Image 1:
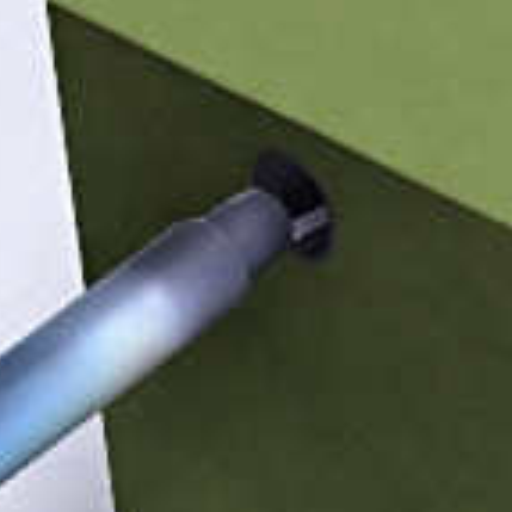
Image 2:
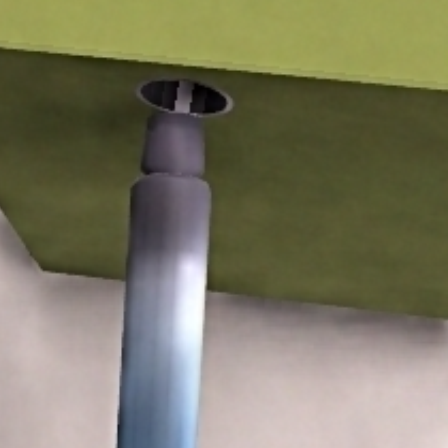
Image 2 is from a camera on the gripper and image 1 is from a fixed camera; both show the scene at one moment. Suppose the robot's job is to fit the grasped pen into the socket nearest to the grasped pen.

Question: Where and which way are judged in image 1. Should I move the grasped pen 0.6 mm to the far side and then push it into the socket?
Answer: No. That move goes the wrong way. Swing the grasped pen's back end 7 degrees toward the top of the picture, pivoting on its leading end. Move the grasped pen 0.6 mm to the near side. Then guide it straight in.
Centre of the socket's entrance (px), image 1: [293, 206]
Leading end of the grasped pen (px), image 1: [267, 218]
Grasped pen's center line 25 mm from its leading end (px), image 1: [51, 381]
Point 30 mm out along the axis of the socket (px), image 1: [3, 366]
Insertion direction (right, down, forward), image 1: [0.74, -0.41, 0.53]
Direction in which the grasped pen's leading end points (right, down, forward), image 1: [0.66, -0.51, 0.55]
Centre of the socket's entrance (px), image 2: [183, 97]
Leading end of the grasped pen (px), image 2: [175, 120]
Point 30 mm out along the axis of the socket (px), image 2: [134, 392]
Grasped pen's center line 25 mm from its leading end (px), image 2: [160, 371]
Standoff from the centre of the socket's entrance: 2.3 mm
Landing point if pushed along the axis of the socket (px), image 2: [178, 97]
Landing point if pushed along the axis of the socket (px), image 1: [289, 206]
